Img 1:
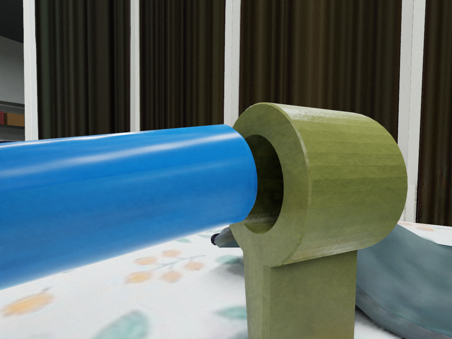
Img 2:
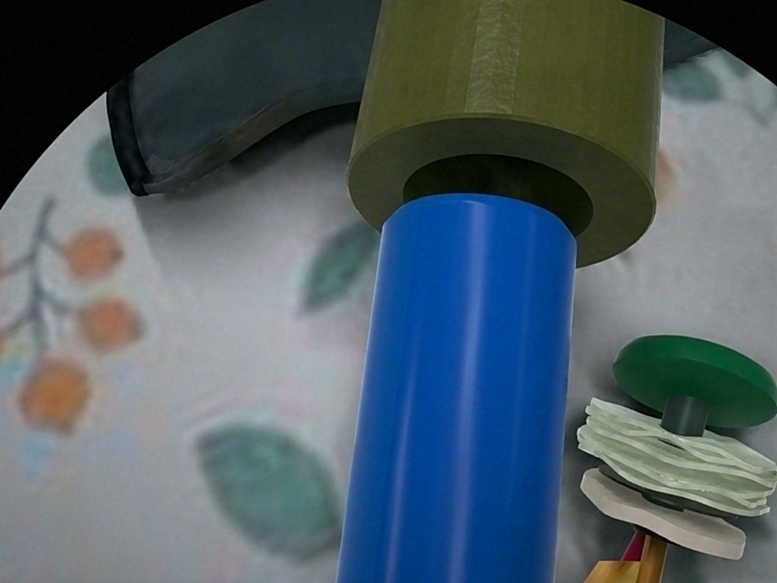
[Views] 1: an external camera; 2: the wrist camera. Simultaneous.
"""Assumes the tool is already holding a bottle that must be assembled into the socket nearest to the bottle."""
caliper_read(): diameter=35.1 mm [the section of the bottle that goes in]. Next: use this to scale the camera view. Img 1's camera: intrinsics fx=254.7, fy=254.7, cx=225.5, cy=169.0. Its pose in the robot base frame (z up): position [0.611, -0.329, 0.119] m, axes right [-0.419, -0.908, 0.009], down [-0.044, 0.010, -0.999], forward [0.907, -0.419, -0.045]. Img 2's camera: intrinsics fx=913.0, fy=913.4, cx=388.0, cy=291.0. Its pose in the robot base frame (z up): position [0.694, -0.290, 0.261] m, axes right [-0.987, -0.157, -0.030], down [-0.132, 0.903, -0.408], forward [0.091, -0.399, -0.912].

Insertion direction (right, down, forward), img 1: [0.91, -0.01, 0.42]
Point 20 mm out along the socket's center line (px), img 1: (201, 185)

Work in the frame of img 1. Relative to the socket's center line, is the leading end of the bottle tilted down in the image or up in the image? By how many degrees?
Up, 8°

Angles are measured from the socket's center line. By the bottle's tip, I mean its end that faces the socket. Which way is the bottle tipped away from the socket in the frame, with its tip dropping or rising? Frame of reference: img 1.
rising
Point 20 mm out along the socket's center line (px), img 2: (484, 303)
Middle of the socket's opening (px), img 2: (496, 206)
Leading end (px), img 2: (479, 226)
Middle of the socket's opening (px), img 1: (253, 183)

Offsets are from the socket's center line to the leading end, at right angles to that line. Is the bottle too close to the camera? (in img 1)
No.

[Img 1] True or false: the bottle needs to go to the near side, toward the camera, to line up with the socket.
True

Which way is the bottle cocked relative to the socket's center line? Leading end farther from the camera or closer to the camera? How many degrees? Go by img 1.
Farther, 1°
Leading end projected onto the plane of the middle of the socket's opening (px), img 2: (484, 194)
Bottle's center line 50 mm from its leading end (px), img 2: (451, 506)
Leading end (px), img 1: (233, 172)
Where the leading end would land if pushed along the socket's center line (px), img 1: (249, 172)
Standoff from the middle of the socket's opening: 7 mm

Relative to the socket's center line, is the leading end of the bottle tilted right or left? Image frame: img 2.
Left

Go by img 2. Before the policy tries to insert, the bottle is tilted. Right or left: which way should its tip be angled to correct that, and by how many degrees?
Right, 2 degrees
